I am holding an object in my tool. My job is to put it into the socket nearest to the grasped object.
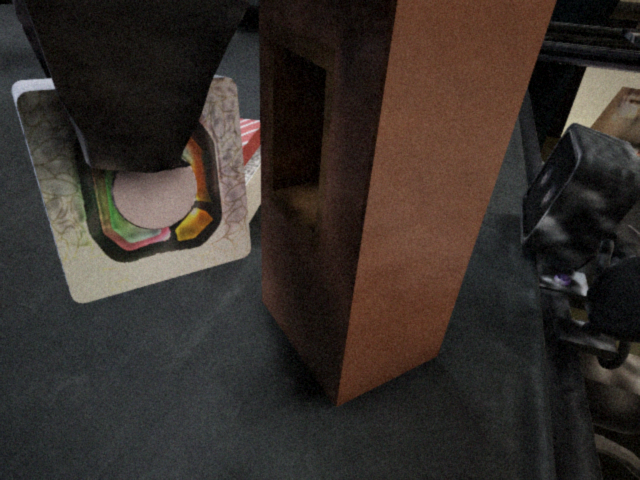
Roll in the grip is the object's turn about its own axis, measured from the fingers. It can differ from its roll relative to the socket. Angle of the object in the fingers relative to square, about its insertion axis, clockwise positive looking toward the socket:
-6°
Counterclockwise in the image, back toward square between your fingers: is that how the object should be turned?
No
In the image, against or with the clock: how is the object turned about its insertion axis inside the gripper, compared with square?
against the clock
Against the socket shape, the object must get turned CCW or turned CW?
CW
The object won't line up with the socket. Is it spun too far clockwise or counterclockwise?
It's spun 12° too far counterclockwise.
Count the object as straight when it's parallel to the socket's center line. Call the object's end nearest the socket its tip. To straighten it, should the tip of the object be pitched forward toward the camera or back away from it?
The tip should be pitched forward toward the camera.
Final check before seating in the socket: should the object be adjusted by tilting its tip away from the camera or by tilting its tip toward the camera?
It should be adjusted by tilting its tip 3° toward the camera.
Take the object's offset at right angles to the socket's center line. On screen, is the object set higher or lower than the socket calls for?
lower
